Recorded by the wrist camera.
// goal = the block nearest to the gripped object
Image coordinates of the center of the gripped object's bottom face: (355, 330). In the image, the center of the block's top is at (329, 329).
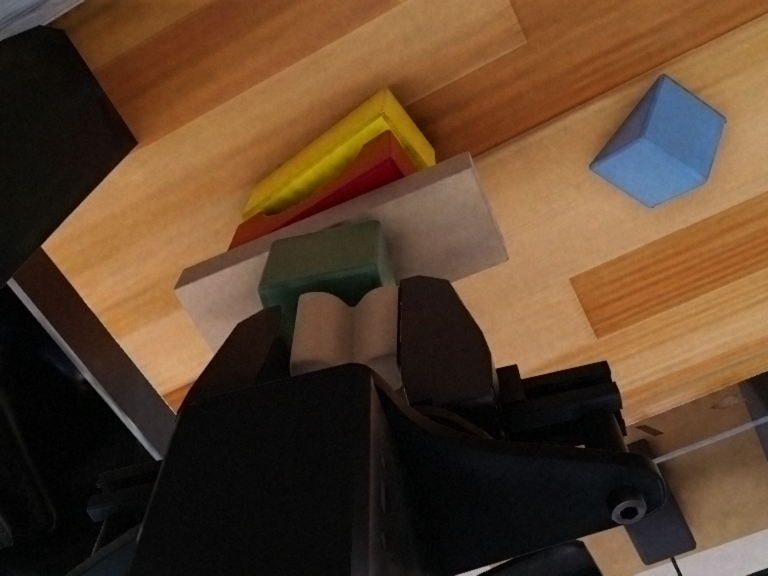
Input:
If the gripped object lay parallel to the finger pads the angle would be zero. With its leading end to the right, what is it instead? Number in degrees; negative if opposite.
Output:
0
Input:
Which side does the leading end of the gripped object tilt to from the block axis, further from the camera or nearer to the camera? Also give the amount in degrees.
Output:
5 deg nearer
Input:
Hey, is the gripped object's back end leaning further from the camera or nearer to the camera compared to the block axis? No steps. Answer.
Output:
Further
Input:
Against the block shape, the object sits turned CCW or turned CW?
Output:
CW
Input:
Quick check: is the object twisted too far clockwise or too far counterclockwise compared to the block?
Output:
clockwise
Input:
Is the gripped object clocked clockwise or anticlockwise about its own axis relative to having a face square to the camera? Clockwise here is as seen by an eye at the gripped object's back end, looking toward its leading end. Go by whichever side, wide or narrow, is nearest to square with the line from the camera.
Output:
Anticlockwise
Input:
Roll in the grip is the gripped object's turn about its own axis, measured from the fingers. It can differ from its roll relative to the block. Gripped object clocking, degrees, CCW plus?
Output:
-12°
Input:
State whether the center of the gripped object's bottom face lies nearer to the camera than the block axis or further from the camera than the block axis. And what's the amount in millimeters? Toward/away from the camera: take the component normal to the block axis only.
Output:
3 mm nearer
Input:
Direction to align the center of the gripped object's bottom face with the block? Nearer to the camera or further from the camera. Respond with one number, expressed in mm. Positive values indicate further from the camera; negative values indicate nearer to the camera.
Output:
3
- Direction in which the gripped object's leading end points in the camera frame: [-0.01, -0.55, 0.84]
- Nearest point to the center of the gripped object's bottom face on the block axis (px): (327, 339)
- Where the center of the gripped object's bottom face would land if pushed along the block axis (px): (356, 320)
